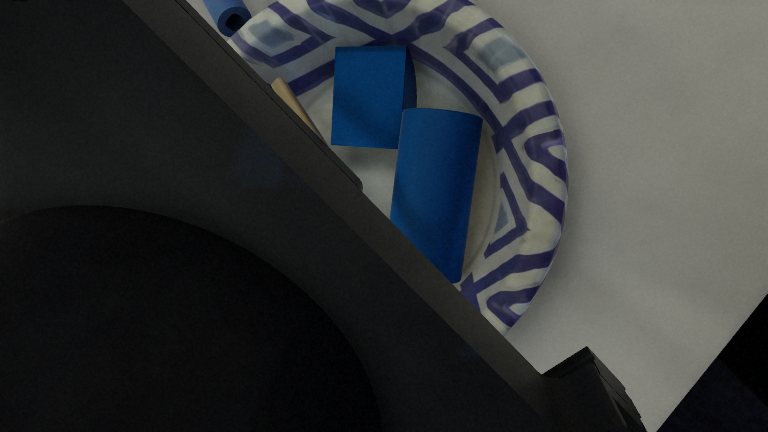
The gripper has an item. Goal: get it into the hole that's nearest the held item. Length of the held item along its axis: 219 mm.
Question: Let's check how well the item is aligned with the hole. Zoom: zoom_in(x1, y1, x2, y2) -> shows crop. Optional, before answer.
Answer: zoom_in(170, 0, 340, 170)
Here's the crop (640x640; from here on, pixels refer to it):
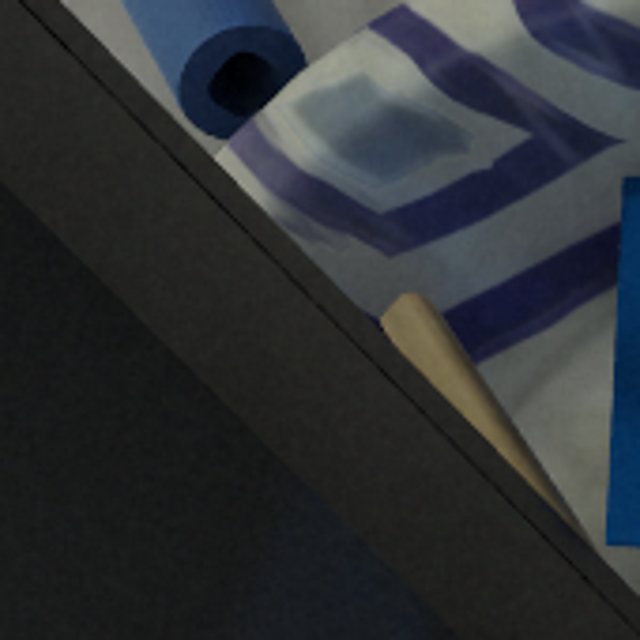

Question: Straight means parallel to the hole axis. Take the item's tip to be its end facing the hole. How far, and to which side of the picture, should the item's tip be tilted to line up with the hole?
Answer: 2° to the right

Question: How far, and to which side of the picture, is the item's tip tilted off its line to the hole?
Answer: 2° to the left

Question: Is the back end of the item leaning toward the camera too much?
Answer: No

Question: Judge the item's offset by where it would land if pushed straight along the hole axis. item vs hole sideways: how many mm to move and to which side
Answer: 2.5 mm, left

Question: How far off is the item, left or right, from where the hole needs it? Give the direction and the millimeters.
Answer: 2.5 mm right

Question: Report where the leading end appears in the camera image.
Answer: (406, 312)

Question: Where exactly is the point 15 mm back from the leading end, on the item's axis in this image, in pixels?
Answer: (475, 416)

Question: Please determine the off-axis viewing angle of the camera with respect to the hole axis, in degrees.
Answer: 41 degrees

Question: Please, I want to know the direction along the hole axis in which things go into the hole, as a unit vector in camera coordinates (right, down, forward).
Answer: [-0.49, -0.78, 0.38]

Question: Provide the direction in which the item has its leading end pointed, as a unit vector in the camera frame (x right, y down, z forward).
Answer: [-0.53, -0.78, 0.33]

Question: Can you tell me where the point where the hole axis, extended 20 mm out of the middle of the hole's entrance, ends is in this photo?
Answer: (314, 202)

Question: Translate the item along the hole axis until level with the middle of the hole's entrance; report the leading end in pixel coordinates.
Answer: (261, 69)

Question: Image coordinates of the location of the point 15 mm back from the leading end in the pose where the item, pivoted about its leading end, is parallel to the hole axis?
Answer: (467, 415)

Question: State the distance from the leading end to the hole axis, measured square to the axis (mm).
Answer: 2.5 mm
